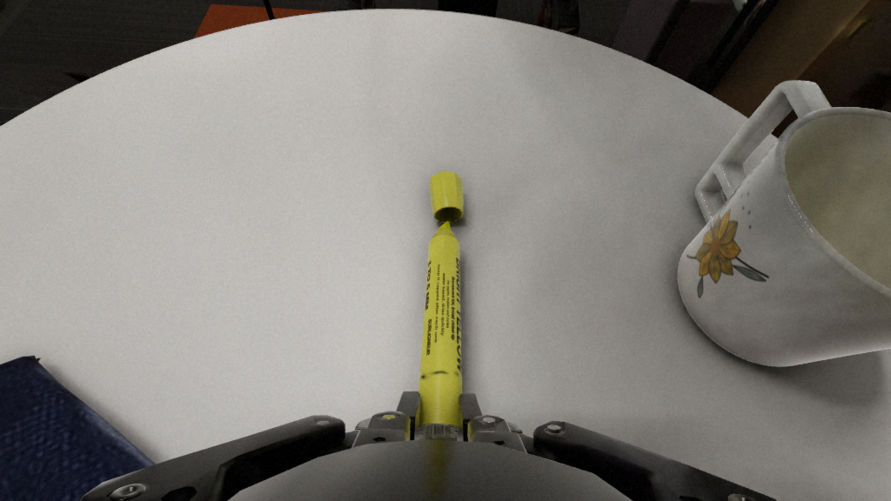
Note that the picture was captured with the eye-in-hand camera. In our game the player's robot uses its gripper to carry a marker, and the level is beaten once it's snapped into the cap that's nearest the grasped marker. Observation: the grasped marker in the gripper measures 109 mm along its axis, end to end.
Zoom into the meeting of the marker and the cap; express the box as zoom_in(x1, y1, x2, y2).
zoom_in(390, 180, 490, 280)
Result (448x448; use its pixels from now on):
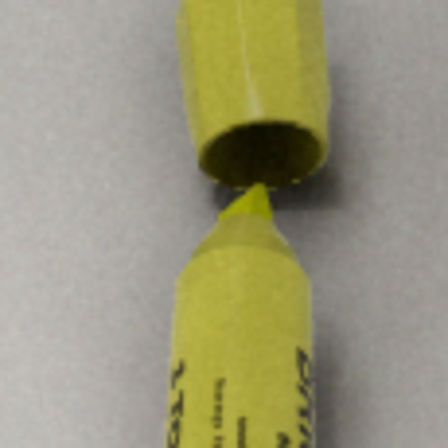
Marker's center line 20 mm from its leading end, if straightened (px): x=264, y=334
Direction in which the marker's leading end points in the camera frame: [0.02, -0.77, 0.64]
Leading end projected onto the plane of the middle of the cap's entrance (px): x=246, y=158
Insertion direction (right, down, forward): [-0.08, -0.88, 0.47]
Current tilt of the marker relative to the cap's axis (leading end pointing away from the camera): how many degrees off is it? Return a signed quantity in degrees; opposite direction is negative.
11
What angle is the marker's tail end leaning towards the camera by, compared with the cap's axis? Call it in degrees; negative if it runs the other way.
11
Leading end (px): x=249, y=189
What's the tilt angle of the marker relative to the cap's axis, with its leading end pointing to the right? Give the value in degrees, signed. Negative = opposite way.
5
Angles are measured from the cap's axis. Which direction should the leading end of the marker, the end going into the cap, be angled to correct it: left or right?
left
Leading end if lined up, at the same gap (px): x=266, y=187
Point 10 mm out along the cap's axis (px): x=270, y=226
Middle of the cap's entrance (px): x=262, y=156
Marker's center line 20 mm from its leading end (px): x=246, y=316
